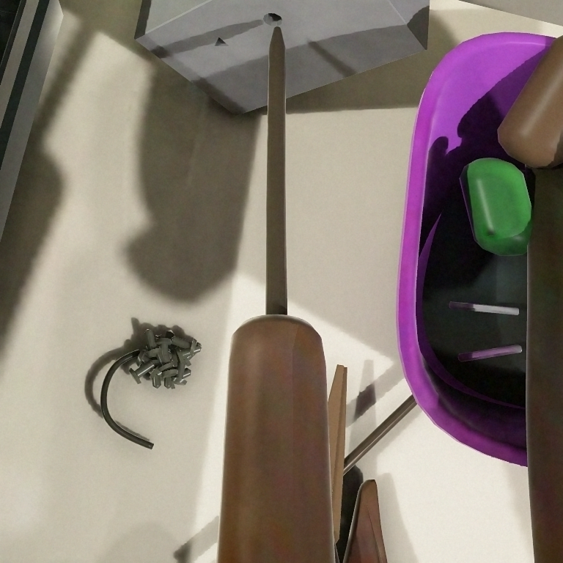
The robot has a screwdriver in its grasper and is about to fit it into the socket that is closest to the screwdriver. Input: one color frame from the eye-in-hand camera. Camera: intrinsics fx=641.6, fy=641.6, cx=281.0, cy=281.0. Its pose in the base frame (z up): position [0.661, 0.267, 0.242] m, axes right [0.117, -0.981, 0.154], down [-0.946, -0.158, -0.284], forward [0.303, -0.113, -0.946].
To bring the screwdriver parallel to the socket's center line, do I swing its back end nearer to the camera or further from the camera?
further
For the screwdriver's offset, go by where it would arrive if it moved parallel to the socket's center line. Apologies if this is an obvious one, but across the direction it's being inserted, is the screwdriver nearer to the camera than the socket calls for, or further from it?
nearer
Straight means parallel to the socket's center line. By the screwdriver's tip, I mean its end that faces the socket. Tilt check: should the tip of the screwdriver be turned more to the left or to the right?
right
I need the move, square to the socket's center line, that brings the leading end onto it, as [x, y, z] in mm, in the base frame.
[0.0, 1.7, -3.2]
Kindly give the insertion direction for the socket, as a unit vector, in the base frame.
[1.00, 0.00, 0.00]
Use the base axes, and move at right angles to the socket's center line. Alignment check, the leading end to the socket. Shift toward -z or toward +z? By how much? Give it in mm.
-z, 3 mm
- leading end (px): (277, 29)
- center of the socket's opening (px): (272, 19)
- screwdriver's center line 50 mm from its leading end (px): (276, 149)
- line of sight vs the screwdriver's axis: 40°
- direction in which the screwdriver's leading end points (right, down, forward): [0.00, -0.88, 0.48]
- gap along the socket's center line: 6 mm
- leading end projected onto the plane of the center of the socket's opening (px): (279, 14)
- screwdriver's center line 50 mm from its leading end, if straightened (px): (258, 166)
